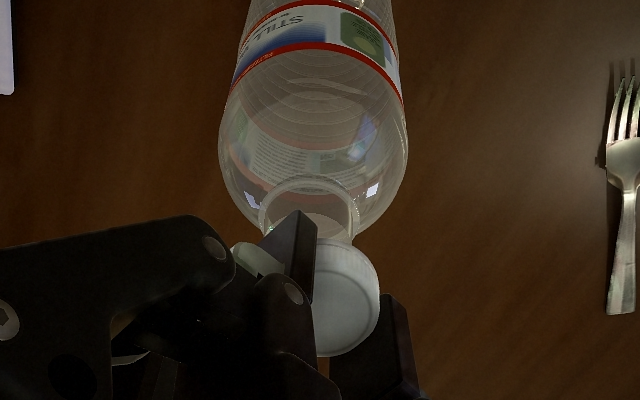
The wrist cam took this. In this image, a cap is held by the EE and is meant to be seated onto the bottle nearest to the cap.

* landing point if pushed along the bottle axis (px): [323, 242]
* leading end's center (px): [322, 287]
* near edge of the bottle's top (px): [308, 212]
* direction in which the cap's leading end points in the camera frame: [0.02, -0.41, 0.91]
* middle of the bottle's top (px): [307, 246]
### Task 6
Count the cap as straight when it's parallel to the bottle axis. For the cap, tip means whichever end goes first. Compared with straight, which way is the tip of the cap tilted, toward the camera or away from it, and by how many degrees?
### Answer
Away from the camera, 15°
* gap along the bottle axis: 17 mm
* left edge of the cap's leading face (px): [266, 284]
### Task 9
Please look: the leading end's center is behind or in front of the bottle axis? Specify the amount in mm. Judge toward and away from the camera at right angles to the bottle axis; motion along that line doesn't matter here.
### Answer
2 mm in front
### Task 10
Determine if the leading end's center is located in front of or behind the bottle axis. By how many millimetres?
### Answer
2 mm in front
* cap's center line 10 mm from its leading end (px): [321, 309]
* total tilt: 15°
